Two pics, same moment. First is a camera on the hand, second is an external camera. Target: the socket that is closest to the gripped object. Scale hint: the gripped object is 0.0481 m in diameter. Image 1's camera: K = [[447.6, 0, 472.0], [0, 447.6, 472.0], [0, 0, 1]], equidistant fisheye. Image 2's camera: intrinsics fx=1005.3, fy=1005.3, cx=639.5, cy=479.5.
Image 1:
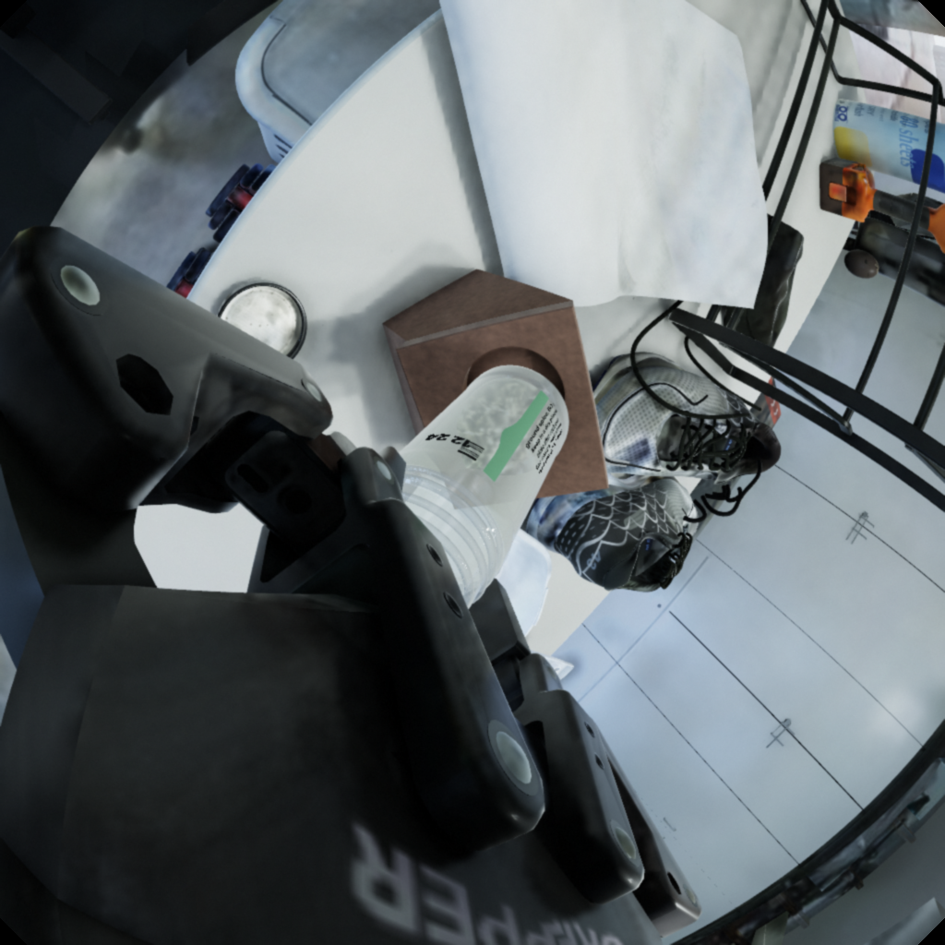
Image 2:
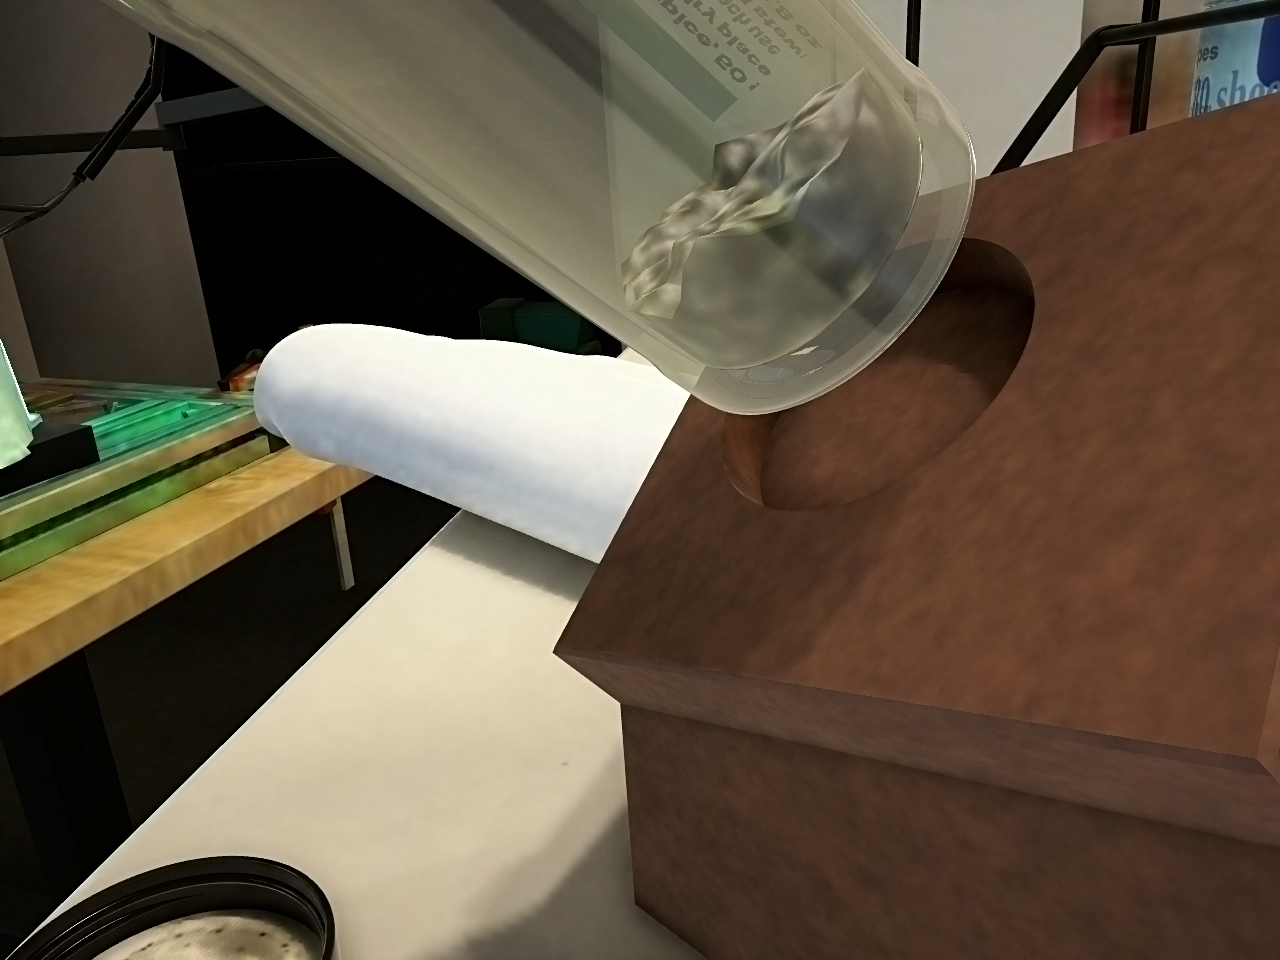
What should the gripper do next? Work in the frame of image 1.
Swing the gripped object's rear end 11° right and 5° towards the camera, pivoting on its leading end. Move the gripped object 4 mm left and 1 mm towards the camera. Then guide it straight in.
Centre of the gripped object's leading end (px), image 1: (516, 415)
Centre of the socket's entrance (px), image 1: (513, 396)
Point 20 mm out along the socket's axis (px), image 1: (507, 412)
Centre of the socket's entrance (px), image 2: (862, 367)
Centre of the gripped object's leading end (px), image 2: (816, 257)
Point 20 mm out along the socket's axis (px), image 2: (783, 269)
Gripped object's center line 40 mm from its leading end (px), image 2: (590, 62)
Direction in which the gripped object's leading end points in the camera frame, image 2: [0.72, 0.41, 0.57]
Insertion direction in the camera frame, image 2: [0.63, 0.59, 0.50]
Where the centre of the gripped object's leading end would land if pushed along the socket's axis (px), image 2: (886, 347)
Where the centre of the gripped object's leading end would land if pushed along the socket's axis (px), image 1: (521, 400)
